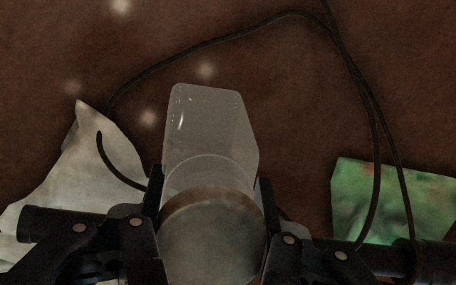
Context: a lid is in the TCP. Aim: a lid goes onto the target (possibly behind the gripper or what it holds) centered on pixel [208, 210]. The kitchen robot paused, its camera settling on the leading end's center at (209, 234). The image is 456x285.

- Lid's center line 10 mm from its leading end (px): (210, 249)
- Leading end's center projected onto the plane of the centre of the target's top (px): (209, 226)

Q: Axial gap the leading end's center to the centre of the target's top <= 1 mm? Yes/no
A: No

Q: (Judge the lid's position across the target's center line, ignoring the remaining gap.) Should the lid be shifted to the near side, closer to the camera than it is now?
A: Yes
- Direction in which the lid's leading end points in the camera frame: [-0.06, -0.40, 0.91]
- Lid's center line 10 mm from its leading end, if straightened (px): (209, 249)
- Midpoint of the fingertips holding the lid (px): (209, 187)
